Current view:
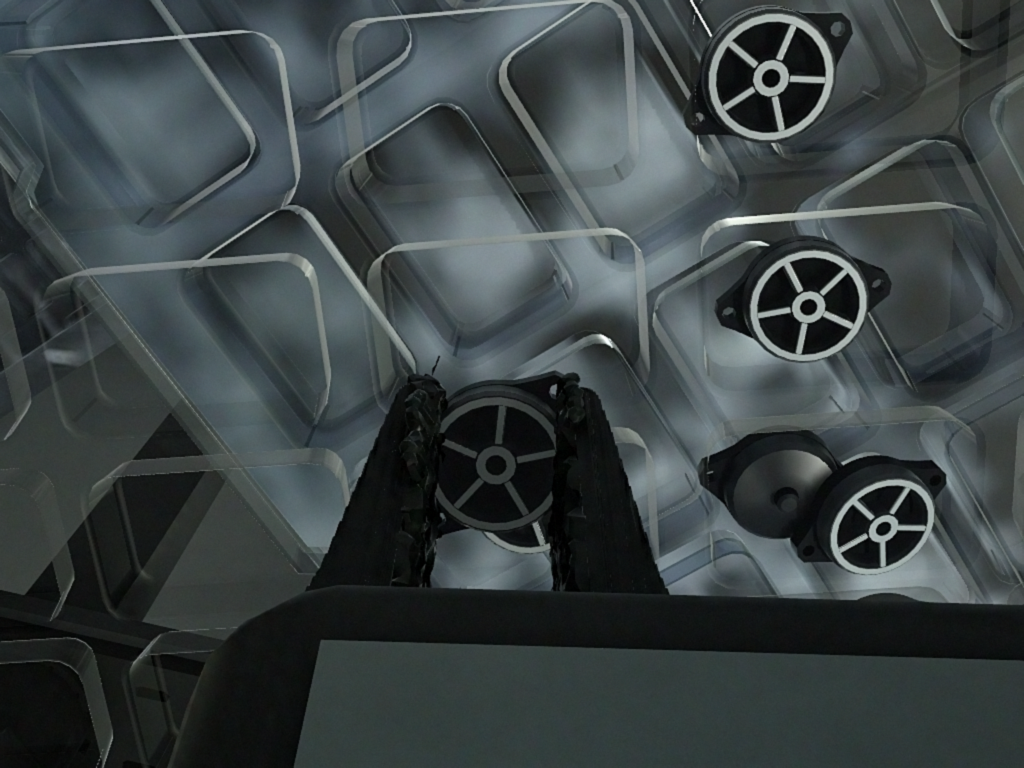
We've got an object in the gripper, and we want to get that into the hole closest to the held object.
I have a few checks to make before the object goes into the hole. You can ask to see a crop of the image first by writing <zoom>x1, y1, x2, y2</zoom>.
<zoom>350, 180, 820, 650</zoom>
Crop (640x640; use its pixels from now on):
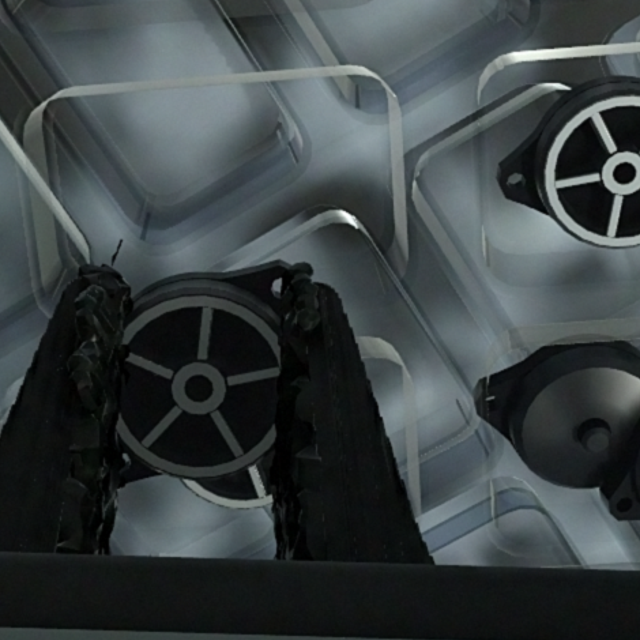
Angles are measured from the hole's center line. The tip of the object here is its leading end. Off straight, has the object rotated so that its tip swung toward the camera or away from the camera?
Away from the camera
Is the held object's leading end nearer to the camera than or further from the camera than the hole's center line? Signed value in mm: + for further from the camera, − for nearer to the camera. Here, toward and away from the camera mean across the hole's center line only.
7.6
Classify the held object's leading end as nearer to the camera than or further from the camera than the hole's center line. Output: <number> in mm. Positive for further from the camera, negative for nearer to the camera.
7.6
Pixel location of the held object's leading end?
(200, 368)
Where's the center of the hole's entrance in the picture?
(217, 202)
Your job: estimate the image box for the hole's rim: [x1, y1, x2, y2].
[12, 69, 413, 327]
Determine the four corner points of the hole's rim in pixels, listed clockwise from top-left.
(12, 100), (402, 69), (413, 301), (43, 327)
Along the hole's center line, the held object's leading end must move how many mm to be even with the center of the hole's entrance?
28.2 mm
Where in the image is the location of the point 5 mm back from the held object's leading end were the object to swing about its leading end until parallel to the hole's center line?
(198, 390)
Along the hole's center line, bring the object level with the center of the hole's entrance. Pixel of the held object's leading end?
(210, 267)
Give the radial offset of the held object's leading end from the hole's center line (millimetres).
7.6
